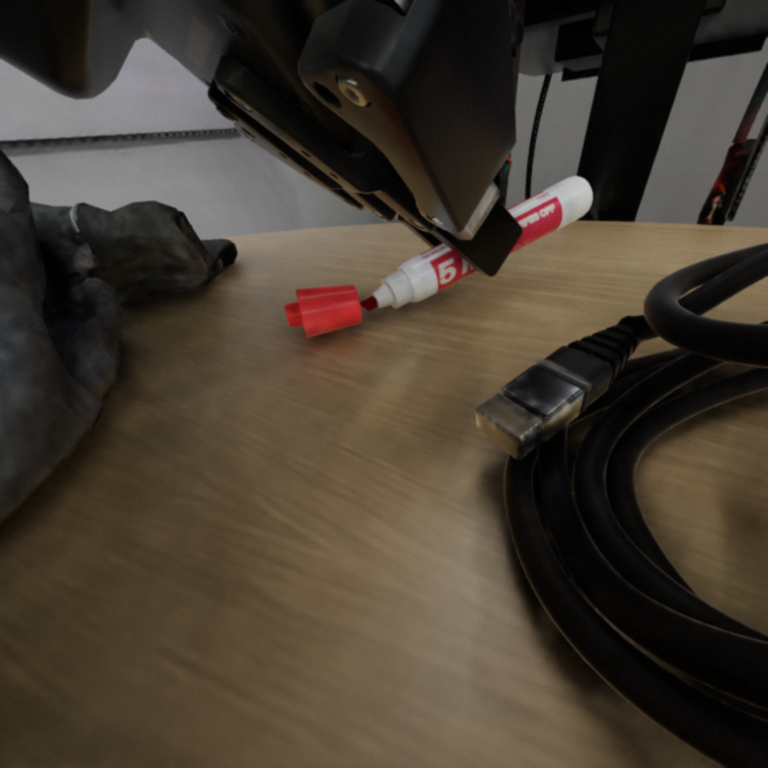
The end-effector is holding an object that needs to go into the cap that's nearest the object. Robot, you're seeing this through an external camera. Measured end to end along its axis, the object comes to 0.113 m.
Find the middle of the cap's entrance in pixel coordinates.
[357, 304]
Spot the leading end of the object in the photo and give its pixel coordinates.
[360, 306]
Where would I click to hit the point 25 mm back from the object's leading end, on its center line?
[413, 279]
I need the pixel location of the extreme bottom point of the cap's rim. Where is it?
[360, 321]
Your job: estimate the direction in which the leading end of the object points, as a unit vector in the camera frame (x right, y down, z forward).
[-0.85, 0.49, -0.17]
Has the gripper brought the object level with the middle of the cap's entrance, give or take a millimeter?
yes
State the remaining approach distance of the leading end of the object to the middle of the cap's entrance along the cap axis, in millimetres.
0.8 mm
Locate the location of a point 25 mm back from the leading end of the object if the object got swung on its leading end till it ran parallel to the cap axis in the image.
[419, 295]
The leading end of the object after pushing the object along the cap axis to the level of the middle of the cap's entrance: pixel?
[359, 307]
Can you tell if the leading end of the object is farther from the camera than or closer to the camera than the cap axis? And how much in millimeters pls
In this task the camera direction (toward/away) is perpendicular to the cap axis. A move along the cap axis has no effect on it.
Can't tell exactly from this view: probably between 9.0 mm closer and 2.0 mm farther. I'd look again from closer, or from another side.
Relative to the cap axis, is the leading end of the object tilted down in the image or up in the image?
down
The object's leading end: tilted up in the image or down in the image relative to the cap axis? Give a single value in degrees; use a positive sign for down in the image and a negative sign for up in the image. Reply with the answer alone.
16
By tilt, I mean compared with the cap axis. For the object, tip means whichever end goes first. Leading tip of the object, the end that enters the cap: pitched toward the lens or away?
Toward the lens
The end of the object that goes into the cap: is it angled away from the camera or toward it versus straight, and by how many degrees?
Toward the camera, 3°
